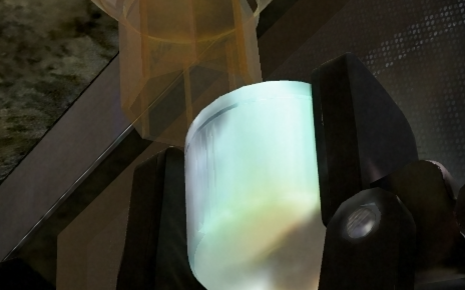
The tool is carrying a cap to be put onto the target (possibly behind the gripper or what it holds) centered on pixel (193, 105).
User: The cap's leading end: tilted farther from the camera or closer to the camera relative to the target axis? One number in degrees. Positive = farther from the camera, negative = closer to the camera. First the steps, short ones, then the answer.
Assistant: Leading end at x=274, y=142
20 mm back along its center line: x=287, y=237
If it were straight, that would be at x=288, y=243
The difference has a component of 6.2 px closer to the camera
At about 3.32 px/mm, that's 6.2 / 3.32 = 1.9 mm
Its back end leans asin(1.9 / 20) = 5° that way, so its leading end points farther from the camera
Answer: 5
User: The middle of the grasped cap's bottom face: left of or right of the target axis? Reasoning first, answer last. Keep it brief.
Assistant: Leading end at x=274, y=142, target at x=193, y=105
Gap along the axis ≈ 11.9 mm
Pushed straight on, it lands at x=267, y=88
Its miss has a component of 75.2 px right
Scale that way ≈ 5.69 px/mm
Offset = 75.2 / 5.69 = 13.2 mm
Answer: right
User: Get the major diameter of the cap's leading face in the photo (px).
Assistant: 178
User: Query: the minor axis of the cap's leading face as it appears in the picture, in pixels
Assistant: 118
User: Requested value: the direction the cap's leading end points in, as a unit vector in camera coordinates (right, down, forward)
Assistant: [-0.13, -0.69, 0.71]
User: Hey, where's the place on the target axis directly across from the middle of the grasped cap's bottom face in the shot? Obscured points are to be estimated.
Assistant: x=198, y=160
